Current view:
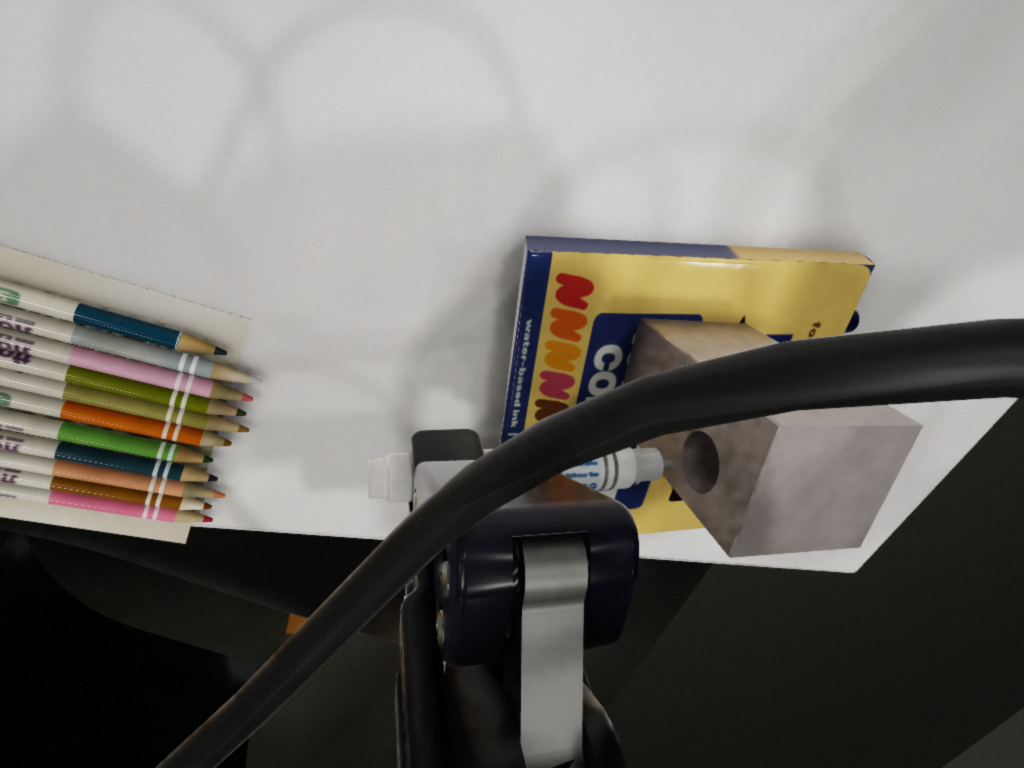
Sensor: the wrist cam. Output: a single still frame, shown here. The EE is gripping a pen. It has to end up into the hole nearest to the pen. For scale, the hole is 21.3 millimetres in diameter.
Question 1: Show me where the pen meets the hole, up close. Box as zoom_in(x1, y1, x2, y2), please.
zoom_in(550, 340, 760, 550)
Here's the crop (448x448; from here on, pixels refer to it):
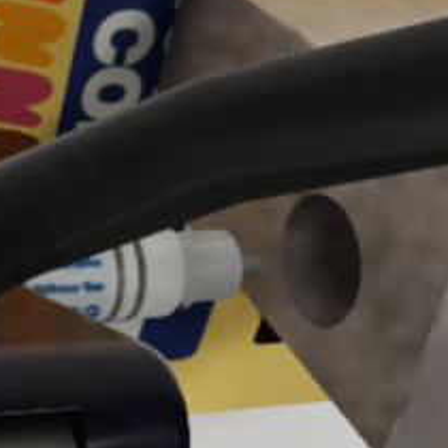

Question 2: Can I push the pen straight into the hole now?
Not yet. Shift the pen 13.1 mm towards the camera. Then guide it straight in.

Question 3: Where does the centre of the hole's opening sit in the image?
[318, 260]

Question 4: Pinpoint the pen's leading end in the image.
[264, 262]

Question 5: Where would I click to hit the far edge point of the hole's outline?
[281, 261]

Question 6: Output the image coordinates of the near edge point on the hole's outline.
[360, 259]

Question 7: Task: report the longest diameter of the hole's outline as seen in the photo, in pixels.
135 px

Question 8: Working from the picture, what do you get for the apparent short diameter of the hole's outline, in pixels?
79 px

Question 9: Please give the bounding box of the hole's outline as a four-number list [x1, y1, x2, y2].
[280, 193, 361, 327]

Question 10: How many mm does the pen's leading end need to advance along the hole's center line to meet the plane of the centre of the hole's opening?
1.6 mm

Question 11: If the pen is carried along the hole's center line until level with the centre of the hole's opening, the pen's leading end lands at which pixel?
[273, 262]

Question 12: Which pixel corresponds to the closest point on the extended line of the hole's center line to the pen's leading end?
[310, 260]

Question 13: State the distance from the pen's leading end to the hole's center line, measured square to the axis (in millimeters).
13.1 mm
